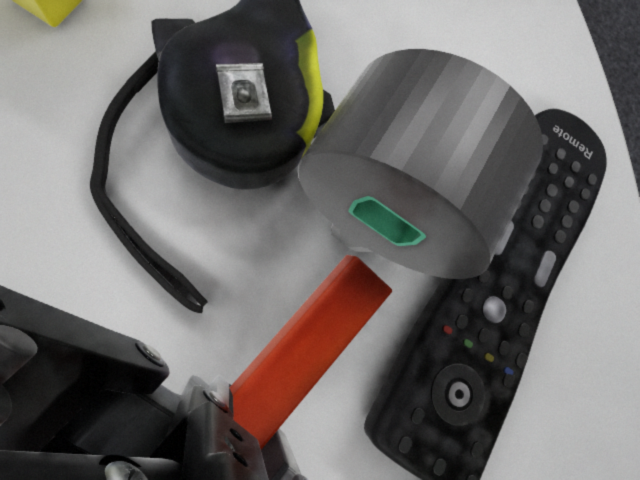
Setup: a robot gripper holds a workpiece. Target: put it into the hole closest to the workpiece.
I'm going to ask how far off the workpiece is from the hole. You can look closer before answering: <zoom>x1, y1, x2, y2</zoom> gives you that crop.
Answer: <zoom>120, 110, 490, 480</zoom>
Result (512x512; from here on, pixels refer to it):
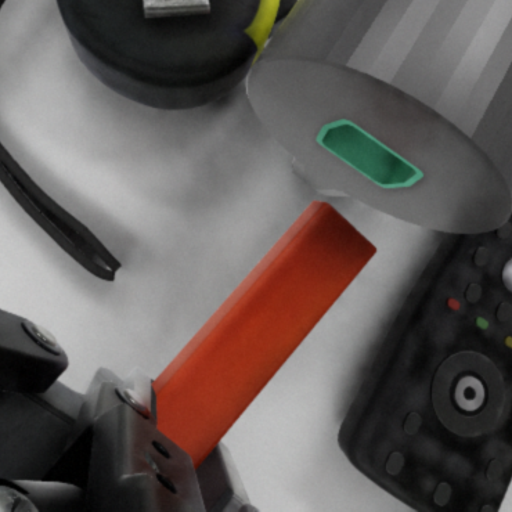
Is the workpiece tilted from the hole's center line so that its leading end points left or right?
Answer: Right
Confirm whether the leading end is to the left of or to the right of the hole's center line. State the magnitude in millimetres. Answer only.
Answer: Right, 3.7 mm
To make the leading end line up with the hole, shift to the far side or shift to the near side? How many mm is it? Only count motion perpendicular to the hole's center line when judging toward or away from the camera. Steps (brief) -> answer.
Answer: Leading end at (342, 226), hole at (366, 156)
Gap along the axis ≈ 18.0 mm
Pushed straight in, it lands at (376, 168)
Its miss has a component of 6.0 px to the far side
Scale that way ≈ 1.42 px/mm
Offset = 6.0 / 1.42 = 4.2 mm
Answer: Near side, 4.2 mm
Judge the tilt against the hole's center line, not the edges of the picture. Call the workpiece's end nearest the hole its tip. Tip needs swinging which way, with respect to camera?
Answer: Away from the camera.
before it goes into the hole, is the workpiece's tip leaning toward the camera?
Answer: yes
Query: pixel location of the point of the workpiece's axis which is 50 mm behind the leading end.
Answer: (207, 383)
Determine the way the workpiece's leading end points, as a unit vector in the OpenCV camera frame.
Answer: [0.66, -0.73, 0.20]
